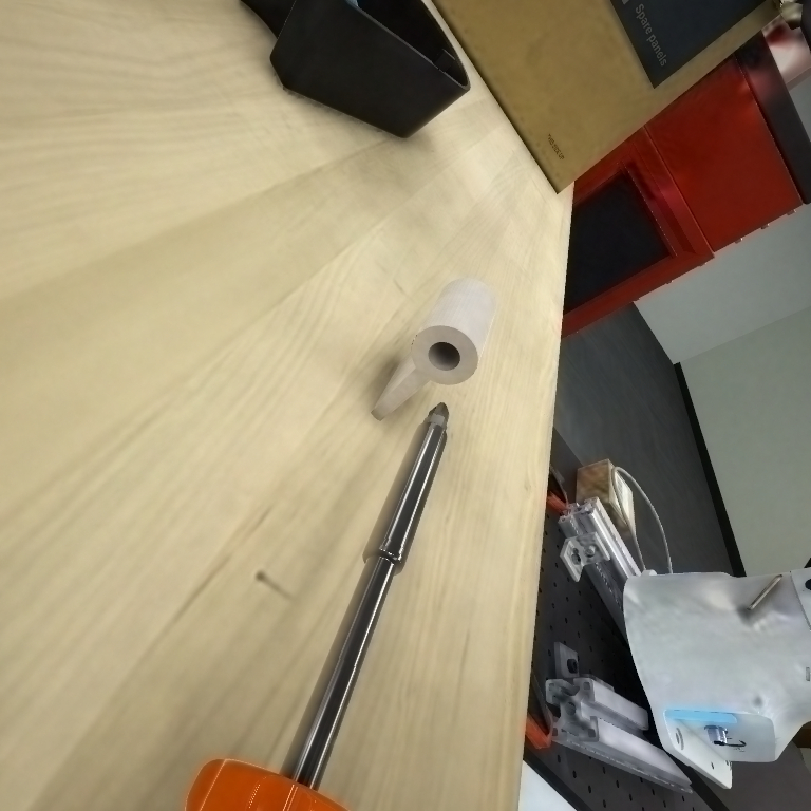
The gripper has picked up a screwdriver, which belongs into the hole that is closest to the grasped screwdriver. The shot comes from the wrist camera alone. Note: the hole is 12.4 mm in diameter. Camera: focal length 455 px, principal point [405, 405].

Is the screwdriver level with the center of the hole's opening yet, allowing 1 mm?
no

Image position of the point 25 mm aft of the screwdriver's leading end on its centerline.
[422, 456]

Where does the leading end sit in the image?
[442, 405]

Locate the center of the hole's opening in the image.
[443, 356]

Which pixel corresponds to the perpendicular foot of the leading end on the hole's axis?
[424, 399]

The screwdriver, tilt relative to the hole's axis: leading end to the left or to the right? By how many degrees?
0°

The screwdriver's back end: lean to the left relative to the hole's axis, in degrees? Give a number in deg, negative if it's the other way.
0

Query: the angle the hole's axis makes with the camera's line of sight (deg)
33

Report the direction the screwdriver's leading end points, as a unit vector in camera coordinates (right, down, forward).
[0.29, -0.59, 0.75]

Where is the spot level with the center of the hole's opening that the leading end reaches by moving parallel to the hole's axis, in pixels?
[459, 361]
